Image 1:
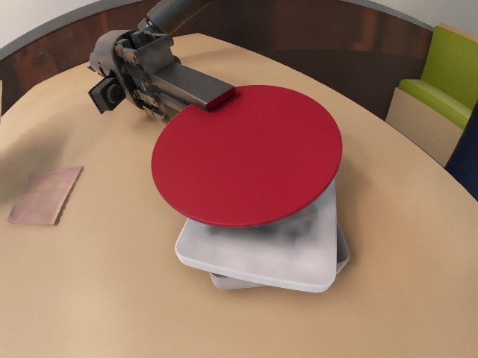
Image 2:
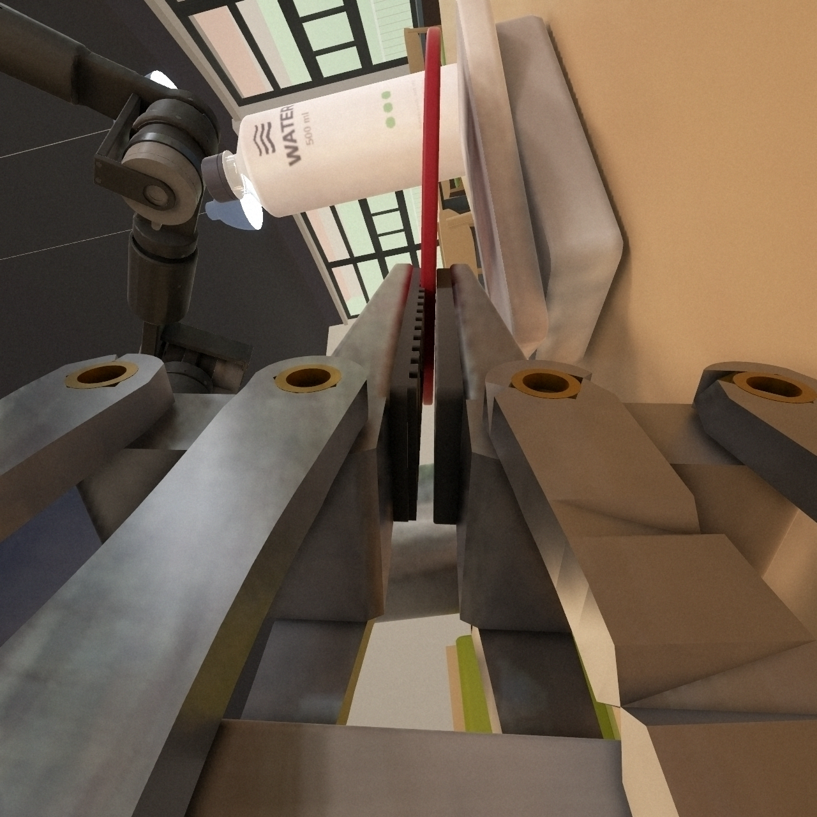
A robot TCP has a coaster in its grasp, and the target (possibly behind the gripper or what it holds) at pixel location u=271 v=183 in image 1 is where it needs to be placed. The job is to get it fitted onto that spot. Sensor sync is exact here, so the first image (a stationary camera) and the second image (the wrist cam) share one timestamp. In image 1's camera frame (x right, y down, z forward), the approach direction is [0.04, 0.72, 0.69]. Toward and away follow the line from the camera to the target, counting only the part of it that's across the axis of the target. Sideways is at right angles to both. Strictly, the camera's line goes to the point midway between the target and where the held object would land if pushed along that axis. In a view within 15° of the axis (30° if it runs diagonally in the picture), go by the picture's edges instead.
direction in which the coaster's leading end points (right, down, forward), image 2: [1.00, 0.02, -0.05]
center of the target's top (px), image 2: [481, 215]
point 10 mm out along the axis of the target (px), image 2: [449, 222]
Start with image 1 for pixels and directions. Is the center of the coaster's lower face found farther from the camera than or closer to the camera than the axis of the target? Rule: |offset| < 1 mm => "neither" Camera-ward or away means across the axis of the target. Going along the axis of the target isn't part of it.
farther
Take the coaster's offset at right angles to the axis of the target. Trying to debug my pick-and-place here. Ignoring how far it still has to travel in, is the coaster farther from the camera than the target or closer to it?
Farther
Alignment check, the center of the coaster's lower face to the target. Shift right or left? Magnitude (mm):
right, 14.0 mm
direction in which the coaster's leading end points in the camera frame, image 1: [0.16, 0.59, 0.79]
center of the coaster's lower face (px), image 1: [243, 138]
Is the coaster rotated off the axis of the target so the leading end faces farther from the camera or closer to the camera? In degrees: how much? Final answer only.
farther, 9°
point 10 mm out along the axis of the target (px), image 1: [273, 167]
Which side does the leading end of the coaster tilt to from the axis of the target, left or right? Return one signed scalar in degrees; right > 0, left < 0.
6
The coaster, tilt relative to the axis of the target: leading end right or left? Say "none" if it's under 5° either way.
right
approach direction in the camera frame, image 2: [0.98, -0.16, -0.12]
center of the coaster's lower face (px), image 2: [436, 240]
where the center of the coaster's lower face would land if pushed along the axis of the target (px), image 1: [244, 162]
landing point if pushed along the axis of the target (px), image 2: [490, 229]
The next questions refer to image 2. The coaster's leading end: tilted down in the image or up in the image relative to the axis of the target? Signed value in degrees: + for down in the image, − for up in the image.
11
